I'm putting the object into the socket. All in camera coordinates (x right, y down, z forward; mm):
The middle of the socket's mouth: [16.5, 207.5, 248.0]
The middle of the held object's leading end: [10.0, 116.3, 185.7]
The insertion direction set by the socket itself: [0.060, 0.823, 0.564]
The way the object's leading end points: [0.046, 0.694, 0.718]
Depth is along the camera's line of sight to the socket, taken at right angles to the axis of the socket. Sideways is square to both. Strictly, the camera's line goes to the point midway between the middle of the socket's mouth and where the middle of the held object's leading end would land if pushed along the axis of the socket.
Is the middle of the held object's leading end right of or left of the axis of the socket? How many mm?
0 mm
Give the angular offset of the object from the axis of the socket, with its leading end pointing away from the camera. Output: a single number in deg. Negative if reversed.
12
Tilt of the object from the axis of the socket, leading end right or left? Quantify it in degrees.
0°
